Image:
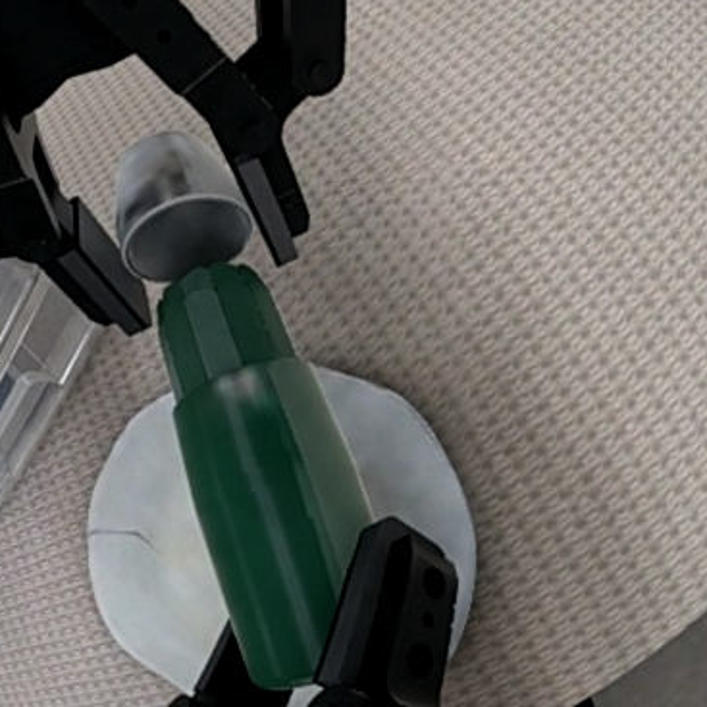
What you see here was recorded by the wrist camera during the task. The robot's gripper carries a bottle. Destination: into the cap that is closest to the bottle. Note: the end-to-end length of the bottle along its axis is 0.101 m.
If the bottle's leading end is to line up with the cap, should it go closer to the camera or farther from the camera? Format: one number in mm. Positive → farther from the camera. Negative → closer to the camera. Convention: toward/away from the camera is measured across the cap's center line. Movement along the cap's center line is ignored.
-7.6
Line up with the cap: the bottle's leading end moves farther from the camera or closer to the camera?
closer
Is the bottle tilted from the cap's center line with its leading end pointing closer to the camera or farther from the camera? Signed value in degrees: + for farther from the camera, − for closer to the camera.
-1
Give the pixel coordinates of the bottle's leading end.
[208, 294]
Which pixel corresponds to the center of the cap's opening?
[189, 243]
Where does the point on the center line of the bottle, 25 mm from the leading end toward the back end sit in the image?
[235, 373]
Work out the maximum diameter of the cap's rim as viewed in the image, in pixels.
123
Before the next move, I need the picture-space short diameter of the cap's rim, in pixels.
74
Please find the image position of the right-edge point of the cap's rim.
[248, 223]
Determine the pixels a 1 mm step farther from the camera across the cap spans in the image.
2.2
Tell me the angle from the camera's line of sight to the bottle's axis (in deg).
59
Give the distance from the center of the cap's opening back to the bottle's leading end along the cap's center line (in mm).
12.9
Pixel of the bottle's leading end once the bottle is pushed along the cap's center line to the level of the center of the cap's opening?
[196, 258]
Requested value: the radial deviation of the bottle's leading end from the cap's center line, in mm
7.6
